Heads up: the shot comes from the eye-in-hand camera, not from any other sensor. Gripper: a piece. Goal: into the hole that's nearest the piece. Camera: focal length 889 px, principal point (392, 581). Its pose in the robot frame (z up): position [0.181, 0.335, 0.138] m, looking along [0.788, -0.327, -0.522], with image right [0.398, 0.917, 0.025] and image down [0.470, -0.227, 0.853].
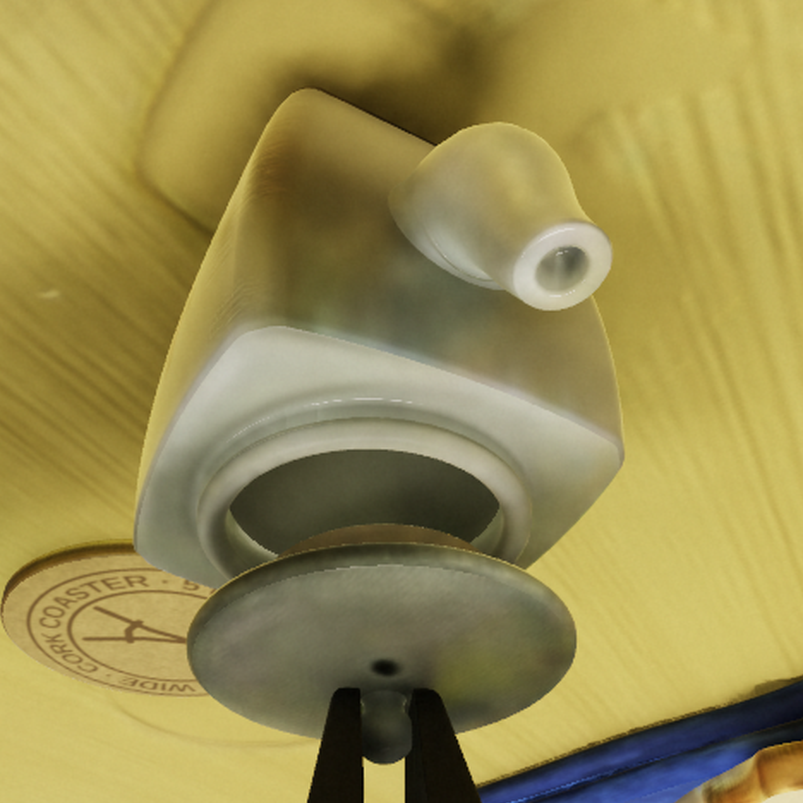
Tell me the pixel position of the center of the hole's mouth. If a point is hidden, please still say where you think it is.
(366, 543)

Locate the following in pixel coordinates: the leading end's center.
(380, 593)

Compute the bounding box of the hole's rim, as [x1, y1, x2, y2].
[223, 452, 508, 612]

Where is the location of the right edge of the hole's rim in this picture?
(508, 541)

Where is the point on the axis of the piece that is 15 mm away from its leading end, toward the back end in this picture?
(383, 683)

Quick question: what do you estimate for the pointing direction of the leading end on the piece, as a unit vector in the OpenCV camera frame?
[-0.03, -0.84, 0.54]

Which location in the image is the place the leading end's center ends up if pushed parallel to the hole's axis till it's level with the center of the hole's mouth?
(380, 575)

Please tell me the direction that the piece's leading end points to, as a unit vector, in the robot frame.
[0.02, -0.01, -1.00]

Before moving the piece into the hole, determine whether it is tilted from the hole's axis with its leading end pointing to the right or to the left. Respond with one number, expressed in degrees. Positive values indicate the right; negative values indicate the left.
0

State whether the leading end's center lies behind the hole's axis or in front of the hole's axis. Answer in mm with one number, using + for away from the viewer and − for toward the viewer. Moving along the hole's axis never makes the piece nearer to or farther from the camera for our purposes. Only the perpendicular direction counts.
8.9

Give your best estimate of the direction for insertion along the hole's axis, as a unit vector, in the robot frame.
[0.00, 0.00, -1.00]

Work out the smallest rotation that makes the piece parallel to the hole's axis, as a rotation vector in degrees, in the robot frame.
[1, 1, 0]

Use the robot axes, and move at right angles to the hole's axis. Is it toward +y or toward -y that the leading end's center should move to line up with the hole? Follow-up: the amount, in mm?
1.8 mm +y

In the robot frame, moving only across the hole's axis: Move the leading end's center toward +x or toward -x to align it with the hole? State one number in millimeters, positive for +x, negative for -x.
-9.0

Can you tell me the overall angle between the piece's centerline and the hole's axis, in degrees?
1
